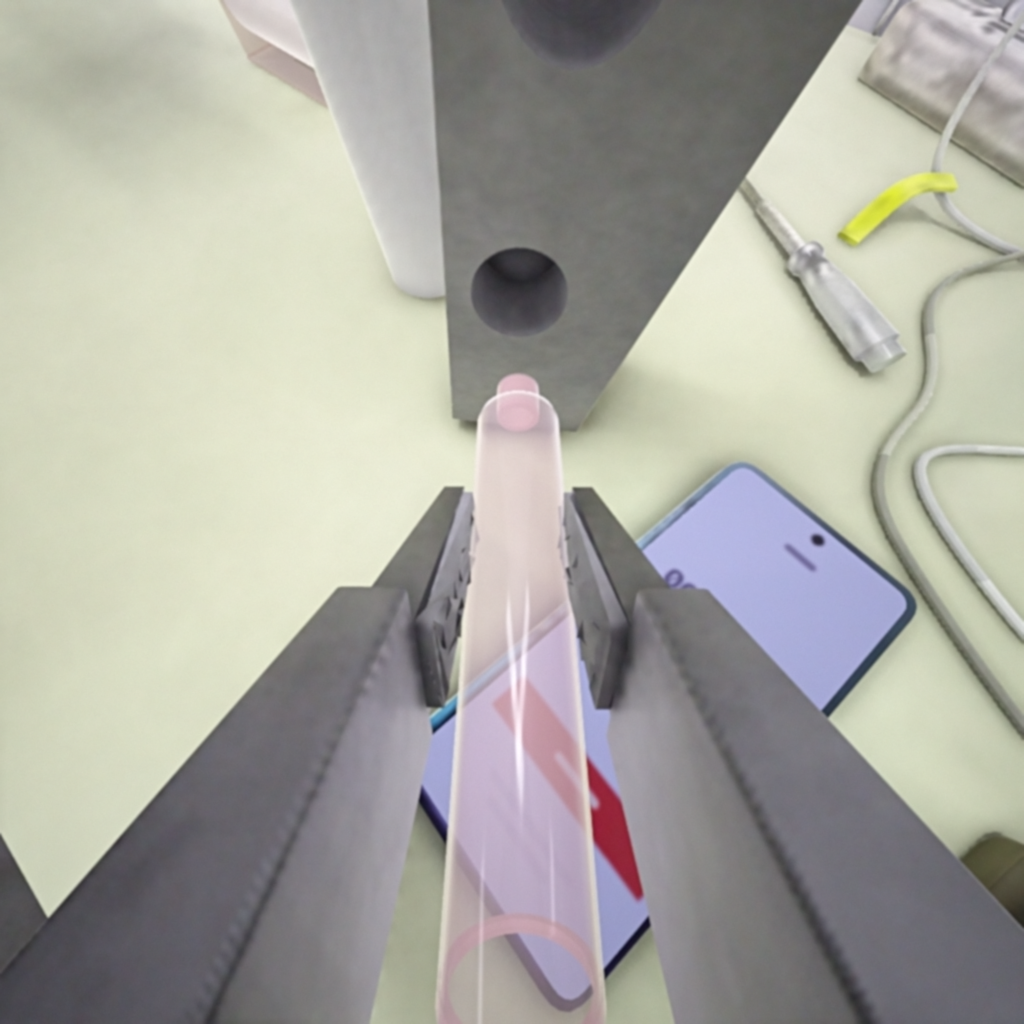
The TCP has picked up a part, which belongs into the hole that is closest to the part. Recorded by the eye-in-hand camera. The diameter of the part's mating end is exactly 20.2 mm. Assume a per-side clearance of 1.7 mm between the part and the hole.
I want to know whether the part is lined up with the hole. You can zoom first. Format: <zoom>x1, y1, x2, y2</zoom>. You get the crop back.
<zoom>260, 50, 820, 610</zoom>
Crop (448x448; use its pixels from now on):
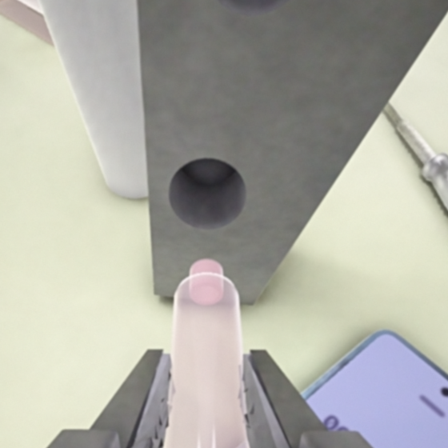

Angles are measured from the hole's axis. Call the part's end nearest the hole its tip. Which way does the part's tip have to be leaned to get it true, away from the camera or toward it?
Toward

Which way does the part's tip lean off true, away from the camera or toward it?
Away

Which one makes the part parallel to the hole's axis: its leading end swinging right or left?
right

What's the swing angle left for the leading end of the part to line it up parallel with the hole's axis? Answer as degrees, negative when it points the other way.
-2

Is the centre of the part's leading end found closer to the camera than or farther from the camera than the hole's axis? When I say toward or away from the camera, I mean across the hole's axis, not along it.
farther

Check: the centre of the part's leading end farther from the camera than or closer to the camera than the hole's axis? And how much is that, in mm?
12 mm farther

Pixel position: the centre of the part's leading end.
(206, 271)

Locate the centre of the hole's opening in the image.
(207, 198)

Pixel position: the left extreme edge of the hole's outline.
(168, 197)

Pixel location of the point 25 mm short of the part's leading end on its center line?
(206, 336)

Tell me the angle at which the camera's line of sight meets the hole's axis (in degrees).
41

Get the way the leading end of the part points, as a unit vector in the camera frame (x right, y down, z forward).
[0.00, -0.91, 0.41]

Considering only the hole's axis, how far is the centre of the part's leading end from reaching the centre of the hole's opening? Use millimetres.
17 mm

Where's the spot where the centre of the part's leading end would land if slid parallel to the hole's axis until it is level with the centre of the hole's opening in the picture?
(207, 229)
